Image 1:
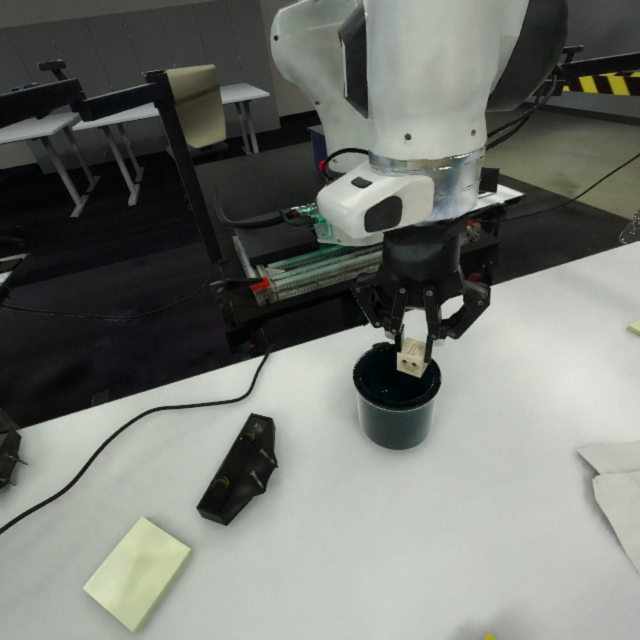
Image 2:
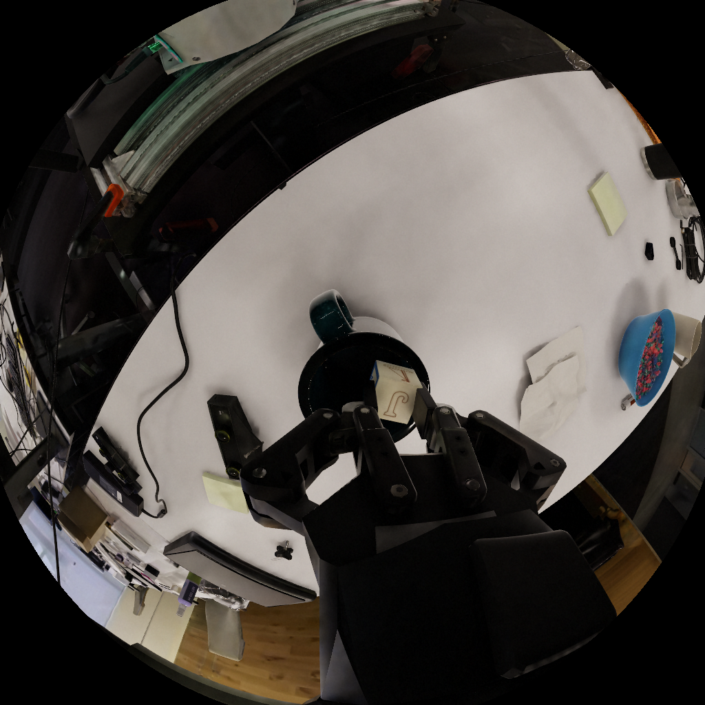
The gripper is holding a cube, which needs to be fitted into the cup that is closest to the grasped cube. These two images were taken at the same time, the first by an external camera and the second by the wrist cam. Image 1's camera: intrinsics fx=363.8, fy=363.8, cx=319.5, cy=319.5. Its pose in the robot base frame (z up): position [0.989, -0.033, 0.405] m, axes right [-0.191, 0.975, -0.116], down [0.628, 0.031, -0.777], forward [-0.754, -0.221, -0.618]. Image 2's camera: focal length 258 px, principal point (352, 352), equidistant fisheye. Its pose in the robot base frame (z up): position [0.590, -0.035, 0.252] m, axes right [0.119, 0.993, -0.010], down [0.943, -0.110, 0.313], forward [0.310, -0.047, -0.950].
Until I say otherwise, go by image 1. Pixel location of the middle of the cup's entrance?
(396, 372)
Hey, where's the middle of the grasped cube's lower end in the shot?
(413, 365)
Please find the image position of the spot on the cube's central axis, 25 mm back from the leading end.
(413, 350)
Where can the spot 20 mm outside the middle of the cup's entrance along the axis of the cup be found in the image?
(396, 360)
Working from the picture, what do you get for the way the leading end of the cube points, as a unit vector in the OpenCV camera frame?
[0.13, 0.77, 0.62]
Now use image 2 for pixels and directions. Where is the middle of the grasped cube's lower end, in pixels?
(389, 382)
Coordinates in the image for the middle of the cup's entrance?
(364, 399)
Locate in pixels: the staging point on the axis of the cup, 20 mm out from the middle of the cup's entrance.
(365, 412)
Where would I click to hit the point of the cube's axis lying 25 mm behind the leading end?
(393, 398)
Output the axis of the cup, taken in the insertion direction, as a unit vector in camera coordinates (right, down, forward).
[0.01, -0.31, 0.95]
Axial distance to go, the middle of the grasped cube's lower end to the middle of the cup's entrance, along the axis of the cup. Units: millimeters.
0.6 mm
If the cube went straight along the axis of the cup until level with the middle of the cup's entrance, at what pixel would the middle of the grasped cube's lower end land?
(389, 381)
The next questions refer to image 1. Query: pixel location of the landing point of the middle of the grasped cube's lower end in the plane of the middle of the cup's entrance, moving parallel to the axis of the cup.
(413, 366)
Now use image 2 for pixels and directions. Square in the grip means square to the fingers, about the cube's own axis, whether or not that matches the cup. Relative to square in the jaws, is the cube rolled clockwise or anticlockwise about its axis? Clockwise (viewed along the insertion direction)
Clockwise
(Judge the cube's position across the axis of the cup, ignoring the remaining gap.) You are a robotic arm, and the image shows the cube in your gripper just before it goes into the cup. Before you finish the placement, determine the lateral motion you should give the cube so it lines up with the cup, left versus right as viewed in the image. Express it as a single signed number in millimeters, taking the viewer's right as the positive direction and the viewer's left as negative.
-20.3 mm
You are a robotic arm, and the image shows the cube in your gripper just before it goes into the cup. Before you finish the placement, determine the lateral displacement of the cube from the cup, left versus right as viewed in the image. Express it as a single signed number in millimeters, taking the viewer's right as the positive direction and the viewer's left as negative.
+20.3 mm
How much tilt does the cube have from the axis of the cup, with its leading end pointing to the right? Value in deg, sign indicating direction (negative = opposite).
1
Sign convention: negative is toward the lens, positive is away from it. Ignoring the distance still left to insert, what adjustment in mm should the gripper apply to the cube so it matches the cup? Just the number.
11.0
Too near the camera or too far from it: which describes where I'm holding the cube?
Too near the camera.
